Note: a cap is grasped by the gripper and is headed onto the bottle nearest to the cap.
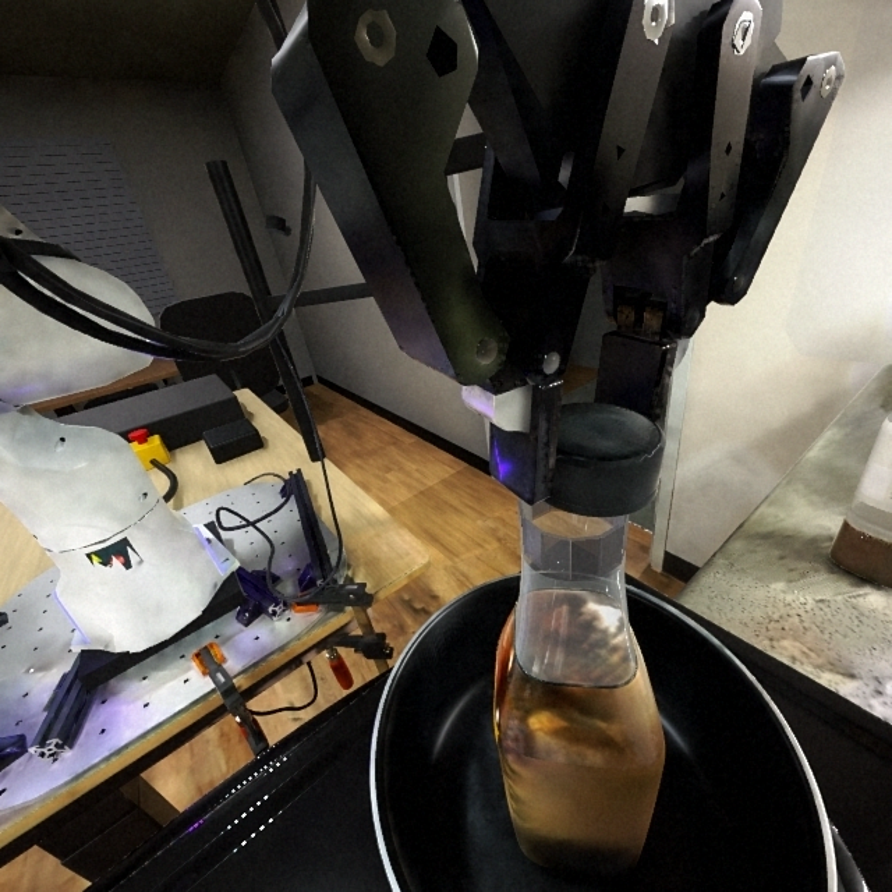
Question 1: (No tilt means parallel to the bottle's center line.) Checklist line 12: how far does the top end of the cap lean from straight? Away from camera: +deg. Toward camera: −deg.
-2°
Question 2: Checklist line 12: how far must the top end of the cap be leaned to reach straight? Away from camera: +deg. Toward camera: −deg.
2°
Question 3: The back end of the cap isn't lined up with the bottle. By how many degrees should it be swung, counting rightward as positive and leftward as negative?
-3°
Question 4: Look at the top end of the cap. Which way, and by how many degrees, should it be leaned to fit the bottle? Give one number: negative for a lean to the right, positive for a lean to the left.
+3°
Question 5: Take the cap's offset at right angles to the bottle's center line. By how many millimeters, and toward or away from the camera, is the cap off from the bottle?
6 mm away from the camera.
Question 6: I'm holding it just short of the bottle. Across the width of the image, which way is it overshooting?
To the right.
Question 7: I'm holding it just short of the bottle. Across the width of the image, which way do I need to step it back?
To the left.
